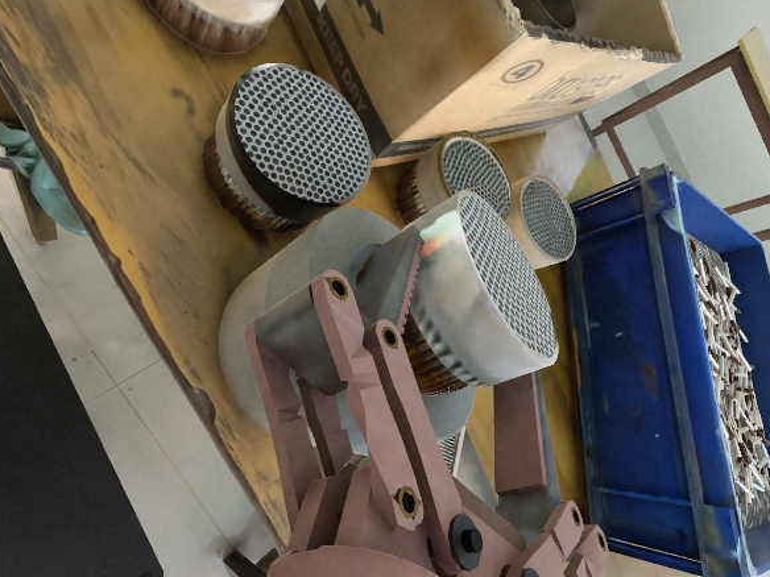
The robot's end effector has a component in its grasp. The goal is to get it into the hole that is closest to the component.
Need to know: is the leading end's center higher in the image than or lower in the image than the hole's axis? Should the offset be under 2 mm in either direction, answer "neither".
lower
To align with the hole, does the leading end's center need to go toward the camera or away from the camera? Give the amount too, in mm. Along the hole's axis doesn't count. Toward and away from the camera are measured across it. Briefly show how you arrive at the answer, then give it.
Leading end at (407, 321), hole at (406, 312)
Gap along the axis ≈ 2.5 mm
Pushed straight in, it lands at (404, 323)
Its miss has a component of 7.0 px toward the camera
Scale that way ≈ 0.99 px/mm
Offset = 7.0 / 0.99 = 7.1 mm
=> away, 7.1 mm
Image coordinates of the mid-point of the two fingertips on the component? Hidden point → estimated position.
(463, 297)
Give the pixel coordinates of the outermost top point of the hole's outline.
(369, 242)
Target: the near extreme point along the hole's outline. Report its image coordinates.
(363, 334)
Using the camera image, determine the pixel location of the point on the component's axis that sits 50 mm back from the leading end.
(497, 278)
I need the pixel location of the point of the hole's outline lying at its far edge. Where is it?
(436, 297)
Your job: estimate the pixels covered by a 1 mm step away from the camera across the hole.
1.0
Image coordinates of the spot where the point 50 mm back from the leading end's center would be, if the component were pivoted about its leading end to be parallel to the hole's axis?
(496, 275)
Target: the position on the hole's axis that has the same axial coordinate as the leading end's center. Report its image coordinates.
(409, 310)
